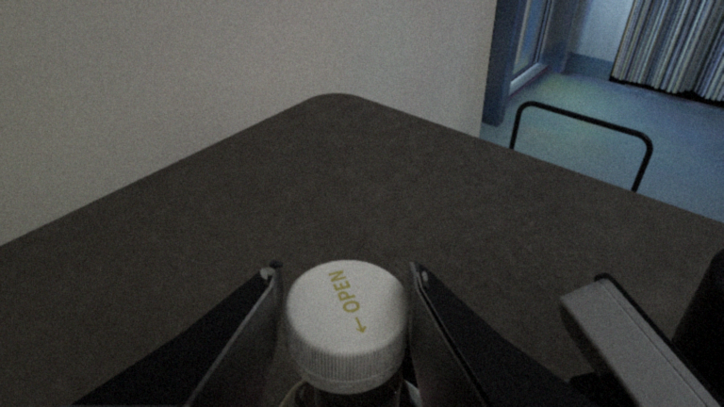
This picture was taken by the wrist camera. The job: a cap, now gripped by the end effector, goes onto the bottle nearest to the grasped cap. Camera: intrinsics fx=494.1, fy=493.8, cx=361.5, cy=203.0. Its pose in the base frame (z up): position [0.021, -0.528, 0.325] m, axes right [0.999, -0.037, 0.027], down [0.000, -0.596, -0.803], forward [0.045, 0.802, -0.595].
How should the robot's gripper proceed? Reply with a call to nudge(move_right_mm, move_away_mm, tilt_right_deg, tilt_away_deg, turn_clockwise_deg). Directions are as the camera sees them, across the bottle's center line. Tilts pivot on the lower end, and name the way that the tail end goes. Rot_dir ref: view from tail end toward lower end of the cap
nudge(3.2, 2.2, 0, 0, 0)

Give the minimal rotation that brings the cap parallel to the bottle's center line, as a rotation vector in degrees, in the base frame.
[0, 0, 0]

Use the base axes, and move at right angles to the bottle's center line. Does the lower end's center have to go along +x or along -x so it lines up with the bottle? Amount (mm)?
3.3 mm +x

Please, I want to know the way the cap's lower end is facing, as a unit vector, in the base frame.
[0.01, 0.00, -1.00]

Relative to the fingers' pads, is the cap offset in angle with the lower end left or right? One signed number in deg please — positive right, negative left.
0

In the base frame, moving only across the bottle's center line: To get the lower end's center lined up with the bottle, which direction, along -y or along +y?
+y

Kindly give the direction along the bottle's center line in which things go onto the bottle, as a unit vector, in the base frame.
[0.00, 0.00, -1.00]
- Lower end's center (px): [346, 341]
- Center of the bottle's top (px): [358, 368]
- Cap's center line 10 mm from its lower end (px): [346, 315]
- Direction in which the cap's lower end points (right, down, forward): [-0.02, 0.80, 0.60]
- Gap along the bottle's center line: 14.6 mm
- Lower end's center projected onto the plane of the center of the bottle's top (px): [346, 375]
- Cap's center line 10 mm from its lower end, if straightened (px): [347, 315]
